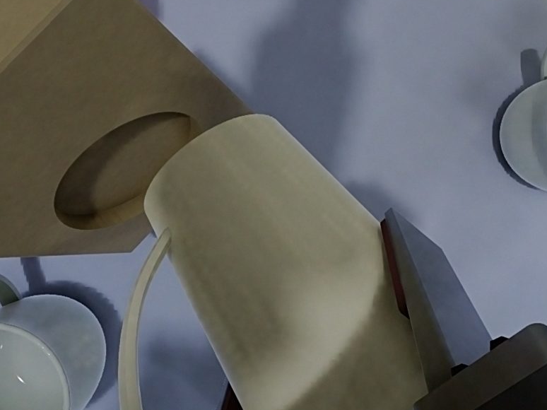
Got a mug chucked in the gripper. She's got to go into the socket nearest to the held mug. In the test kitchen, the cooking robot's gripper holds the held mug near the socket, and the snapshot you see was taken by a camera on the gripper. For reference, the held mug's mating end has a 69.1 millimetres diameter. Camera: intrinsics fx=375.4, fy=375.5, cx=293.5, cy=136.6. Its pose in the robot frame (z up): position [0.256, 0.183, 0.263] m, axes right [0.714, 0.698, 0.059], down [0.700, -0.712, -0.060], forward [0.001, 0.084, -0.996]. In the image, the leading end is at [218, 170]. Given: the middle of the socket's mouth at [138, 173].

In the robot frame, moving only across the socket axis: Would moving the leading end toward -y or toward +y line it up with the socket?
-y

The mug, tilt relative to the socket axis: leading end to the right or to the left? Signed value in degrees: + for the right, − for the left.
6

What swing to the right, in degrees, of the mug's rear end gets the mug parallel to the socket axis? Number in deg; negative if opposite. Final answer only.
6

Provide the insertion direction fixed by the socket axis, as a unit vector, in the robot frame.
[-0.94, 0.00, -0.35]

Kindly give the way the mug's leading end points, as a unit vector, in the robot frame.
[-0.92, 0.10, -0.38]

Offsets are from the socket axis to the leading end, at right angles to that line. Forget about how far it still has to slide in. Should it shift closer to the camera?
No

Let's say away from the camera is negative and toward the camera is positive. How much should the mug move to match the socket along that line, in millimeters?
-5.1 mm
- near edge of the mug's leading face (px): [197, 135]
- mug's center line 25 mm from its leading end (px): [250, 214]
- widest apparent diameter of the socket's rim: 169 px
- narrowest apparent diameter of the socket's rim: 85 px
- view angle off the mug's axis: 64°
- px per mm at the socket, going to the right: 2.3
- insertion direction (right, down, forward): [-0.69, -0.63, 0.35]
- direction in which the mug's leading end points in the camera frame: [-0.61, -0.69, 0.38]

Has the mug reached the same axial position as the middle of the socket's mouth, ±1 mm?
no
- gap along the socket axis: 27.6 mm
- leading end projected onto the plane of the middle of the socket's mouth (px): [181, 131]
